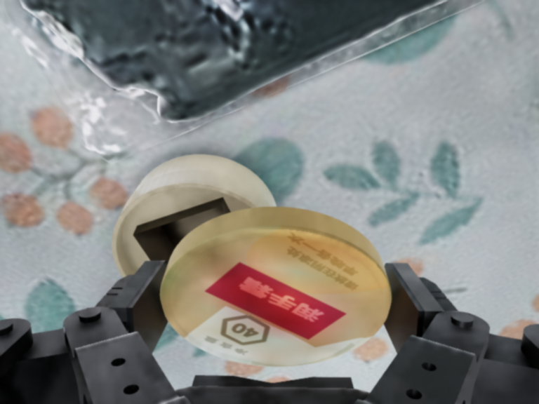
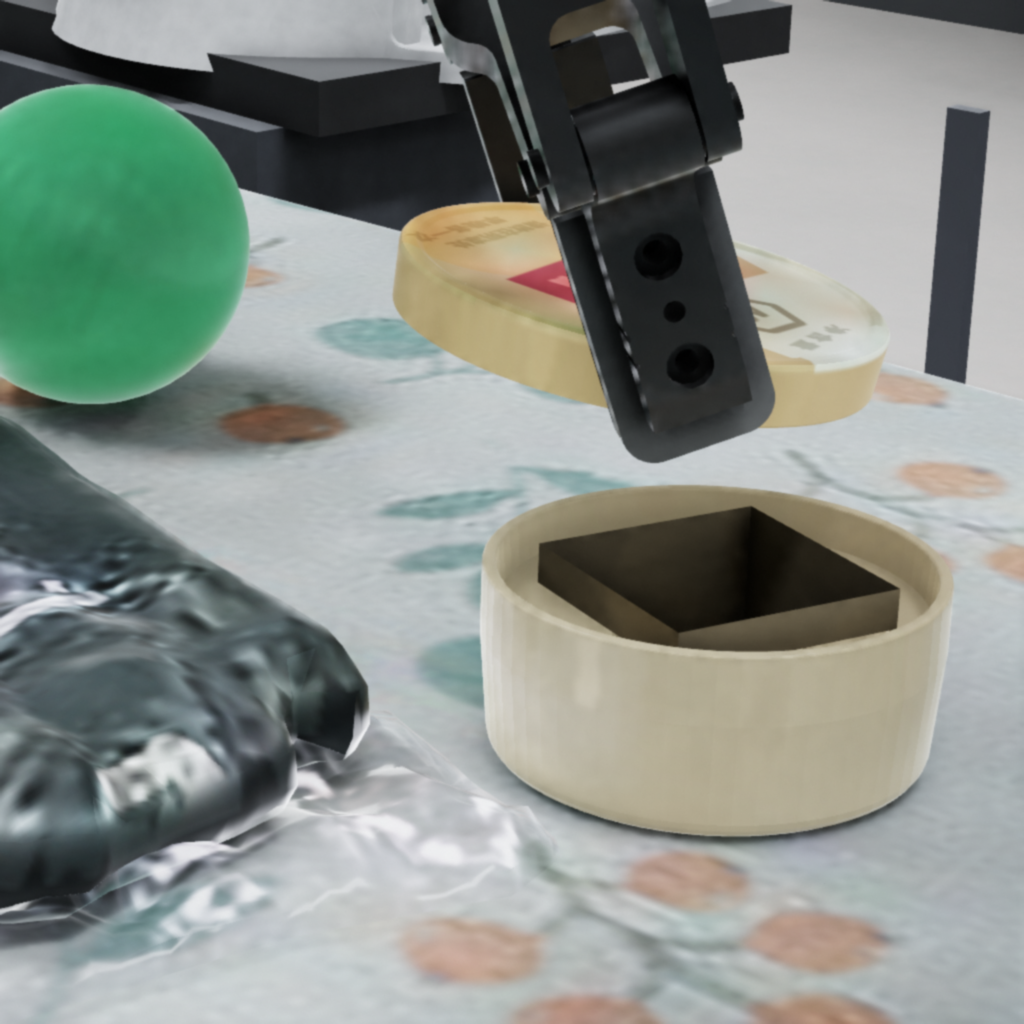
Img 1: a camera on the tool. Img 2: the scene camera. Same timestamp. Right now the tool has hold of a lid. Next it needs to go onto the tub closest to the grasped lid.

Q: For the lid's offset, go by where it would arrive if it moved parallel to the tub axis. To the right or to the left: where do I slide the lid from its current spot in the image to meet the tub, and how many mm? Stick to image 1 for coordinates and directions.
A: To the left, 29.6 mm
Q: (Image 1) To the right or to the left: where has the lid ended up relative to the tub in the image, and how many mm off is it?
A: To the right, 29.6 mm
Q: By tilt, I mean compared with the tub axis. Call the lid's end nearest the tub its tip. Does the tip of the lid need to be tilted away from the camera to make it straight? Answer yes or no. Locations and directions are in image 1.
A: yes
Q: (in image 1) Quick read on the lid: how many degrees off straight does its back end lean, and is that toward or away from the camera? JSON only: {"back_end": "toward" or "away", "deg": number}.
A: {"back_end": "away", "deg": 9.0}
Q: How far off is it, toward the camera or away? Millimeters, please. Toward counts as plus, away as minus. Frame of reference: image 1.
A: +11.1 mm
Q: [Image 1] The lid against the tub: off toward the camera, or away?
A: toward the camera
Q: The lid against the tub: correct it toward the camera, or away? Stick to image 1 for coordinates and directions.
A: away
